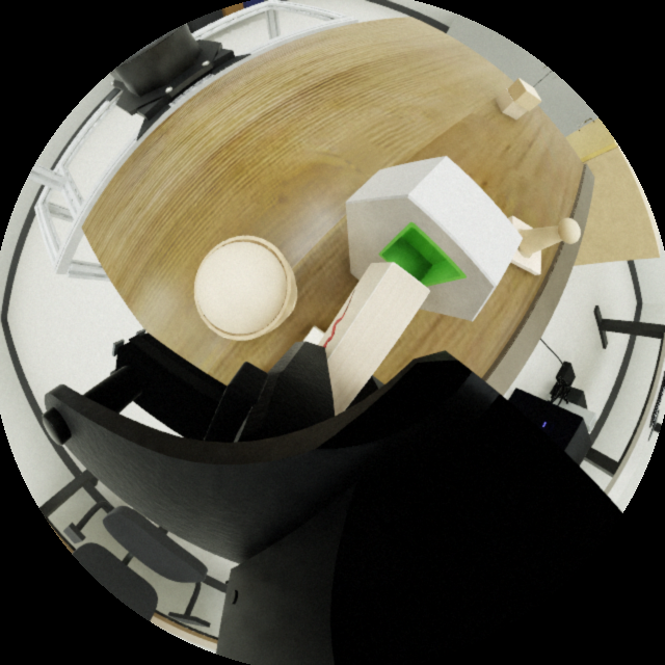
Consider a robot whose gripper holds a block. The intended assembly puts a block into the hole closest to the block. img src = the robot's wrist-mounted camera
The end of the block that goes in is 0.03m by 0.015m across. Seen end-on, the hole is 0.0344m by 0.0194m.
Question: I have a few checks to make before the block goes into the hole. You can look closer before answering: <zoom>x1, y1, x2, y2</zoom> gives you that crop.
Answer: <zoom>240, 130, 510, 400</zoom>
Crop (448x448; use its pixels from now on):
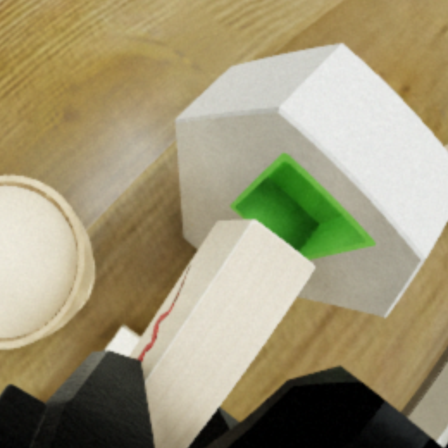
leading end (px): (260, 238)
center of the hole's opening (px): (290, 220)
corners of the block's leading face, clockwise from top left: (217, 219), (254, 217), (317, 266), (265, 253)
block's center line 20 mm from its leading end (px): (209, 316)
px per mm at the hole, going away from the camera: 1.9
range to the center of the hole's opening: 8.2 cm
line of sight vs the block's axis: 82°
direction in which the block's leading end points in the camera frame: [0.54, -0.82, -0.21]
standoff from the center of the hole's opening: 6 mm
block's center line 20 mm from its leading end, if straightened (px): (201, 310)
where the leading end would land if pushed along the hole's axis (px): (276, 220)
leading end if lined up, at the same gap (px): (273, 240)
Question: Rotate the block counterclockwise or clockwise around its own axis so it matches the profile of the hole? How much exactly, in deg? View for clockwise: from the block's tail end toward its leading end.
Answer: 7° counterclockwise
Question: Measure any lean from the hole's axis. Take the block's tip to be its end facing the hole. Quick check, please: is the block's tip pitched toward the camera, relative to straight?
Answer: Yes
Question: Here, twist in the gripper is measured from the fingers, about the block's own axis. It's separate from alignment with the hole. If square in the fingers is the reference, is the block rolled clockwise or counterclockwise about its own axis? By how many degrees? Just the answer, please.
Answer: 0°
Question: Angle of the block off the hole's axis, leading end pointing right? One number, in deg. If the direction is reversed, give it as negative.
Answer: -6
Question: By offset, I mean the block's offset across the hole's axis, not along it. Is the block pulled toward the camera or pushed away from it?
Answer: pushed
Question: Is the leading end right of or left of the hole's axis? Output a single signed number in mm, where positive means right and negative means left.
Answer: -2
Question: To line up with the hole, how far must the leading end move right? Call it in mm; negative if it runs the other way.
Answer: 2
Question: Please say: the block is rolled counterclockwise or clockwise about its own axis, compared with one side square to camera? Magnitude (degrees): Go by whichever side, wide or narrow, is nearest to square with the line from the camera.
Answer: 16° clockwise
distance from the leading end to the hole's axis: 5 mm
